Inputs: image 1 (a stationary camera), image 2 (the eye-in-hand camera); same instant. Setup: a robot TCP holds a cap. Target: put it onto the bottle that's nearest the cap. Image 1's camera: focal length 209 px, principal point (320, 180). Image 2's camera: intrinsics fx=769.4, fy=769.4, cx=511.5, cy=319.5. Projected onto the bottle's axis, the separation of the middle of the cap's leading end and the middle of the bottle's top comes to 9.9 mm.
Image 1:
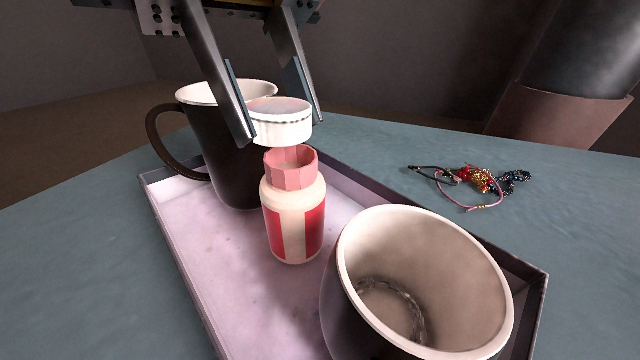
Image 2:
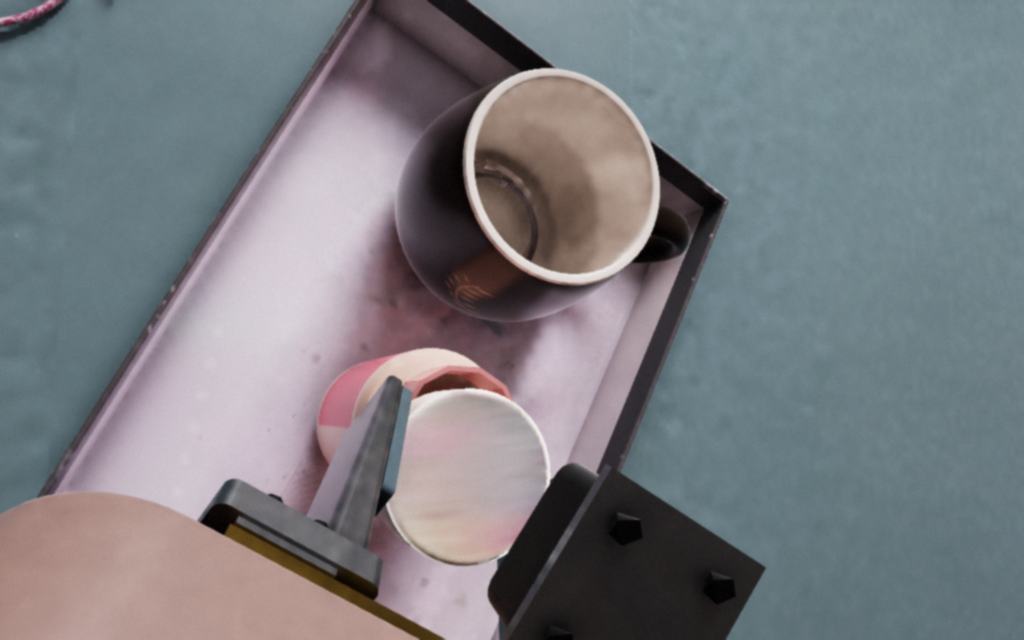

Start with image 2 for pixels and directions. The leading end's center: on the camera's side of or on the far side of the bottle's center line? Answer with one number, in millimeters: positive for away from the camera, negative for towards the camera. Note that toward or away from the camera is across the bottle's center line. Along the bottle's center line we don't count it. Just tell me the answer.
-5.7
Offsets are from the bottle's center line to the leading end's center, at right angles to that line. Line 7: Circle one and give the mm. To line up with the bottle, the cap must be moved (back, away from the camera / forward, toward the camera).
Back, away from the camera, 5.7 mm
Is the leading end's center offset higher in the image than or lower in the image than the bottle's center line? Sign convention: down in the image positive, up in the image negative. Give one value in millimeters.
11.1
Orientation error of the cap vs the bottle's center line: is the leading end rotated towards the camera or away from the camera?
Away
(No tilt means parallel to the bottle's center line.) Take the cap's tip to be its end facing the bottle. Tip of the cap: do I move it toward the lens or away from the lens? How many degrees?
Toward the lens, 2°
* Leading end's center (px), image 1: (280, 134)
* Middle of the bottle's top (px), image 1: (290, 155)
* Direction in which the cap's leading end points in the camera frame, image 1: [-0.03, 0.82, 0.58]
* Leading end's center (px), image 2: (448, 470)
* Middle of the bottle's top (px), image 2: (462, 429)
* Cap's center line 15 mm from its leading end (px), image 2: (466, 475)
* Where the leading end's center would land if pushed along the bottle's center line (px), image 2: (436, 467)
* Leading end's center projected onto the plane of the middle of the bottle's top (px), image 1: (281, 147)
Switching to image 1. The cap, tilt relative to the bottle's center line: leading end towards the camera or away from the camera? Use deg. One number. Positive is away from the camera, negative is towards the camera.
-2
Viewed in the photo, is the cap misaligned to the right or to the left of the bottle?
Left
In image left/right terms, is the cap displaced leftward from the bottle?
Yes
